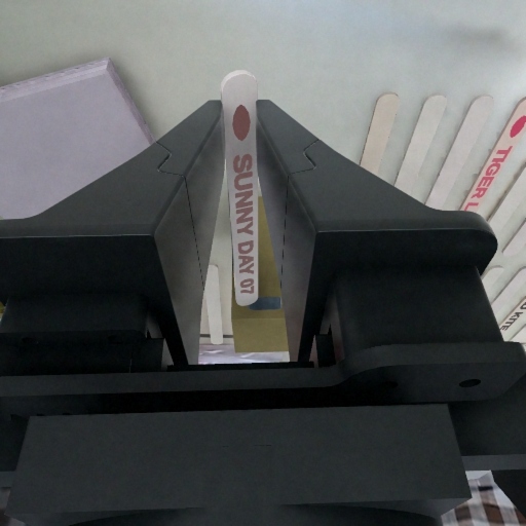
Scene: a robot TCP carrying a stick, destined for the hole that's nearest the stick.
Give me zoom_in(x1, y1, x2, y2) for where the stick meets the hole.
zoom_in(170, 220, 300, 350)
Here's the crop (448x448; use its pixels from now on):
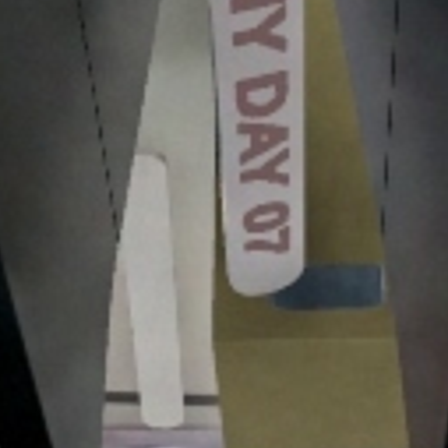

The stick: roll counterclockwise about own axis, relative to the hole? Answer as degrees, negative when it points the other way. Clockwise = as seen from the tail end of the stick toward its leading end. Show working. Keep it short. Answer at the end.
Across its leading end, its midline runs from (239, 294) to (293, 280)
Matched to the hole, that would run from (238, 287) to (294, 286)
So it's rolled about 15° counterclockwise
=> 15

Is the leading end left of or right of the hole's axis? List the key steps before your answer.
Leading end at (266, 287), hole at (327, 287)
Gap along the axis ≈ 0.4 mm
Pushed straight in, it lands at (266, 288)
Its miss has a component of 60.9 px left
Scale that way ≈ 7.67 px/mm
Offset = 60.9 / 7.67 = 7.9 mm
=> left

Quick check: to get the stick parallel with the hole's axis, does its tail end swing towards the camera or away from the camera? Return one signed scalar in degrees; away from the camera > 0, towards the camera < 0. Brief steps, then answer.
If it were straight, the stick would be seen about 31° from end-on
It's seen about 31° from end-on
Its tail end leans 31 - 31 = 0°
=> 0
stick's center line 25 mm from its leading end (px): (262, 176)
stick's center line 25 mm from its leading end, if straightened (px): (260, 178)
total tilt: 1°
